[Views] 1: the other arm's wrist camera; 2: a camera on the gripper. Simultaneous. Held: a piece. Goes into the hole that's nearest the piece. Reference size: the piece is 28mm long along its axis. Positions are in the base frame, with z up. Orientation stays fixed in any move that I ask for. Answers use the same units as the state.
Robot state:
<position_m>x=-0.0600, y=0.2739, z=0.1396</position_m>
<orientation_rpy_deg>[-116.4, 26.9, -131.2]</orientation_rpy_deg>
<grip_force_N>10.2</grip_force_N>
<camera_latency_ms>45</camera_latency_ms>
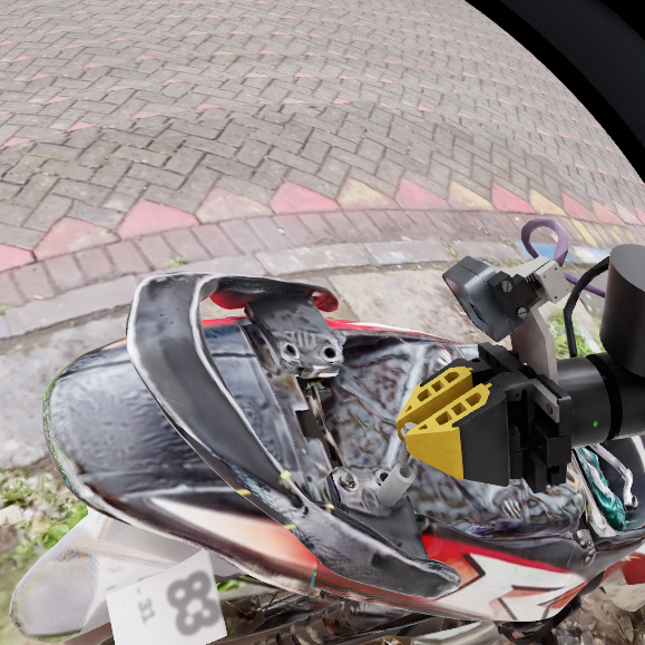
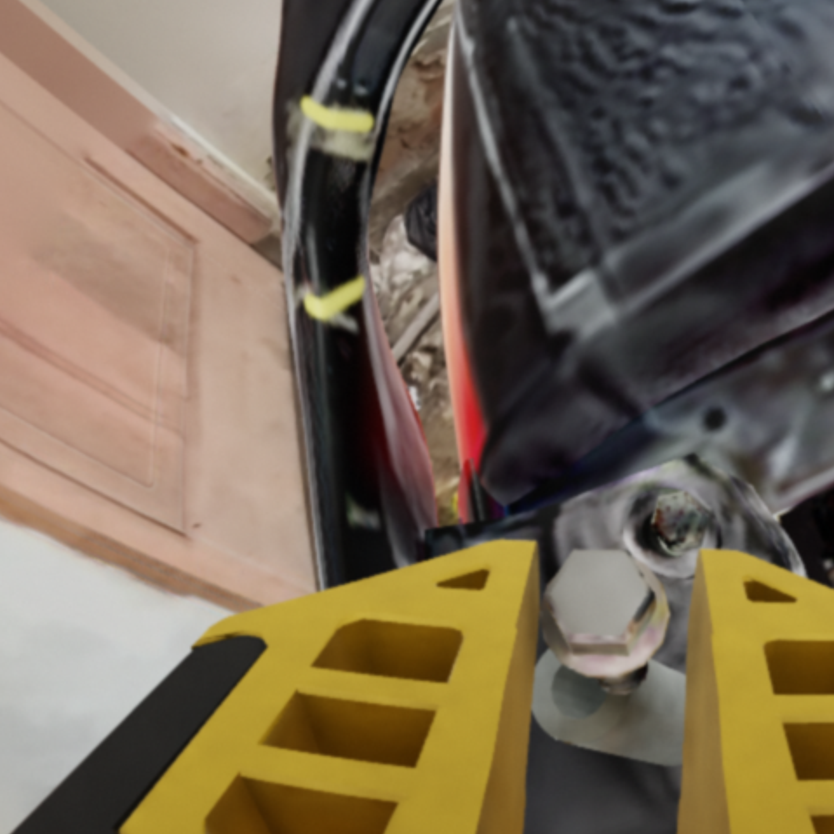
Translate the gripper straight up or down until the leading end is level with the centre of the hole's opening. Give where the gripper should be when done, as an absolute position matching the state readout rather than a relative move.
x=-0.0600, y=0.2739, z=0.1377
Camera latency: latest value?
45 ms
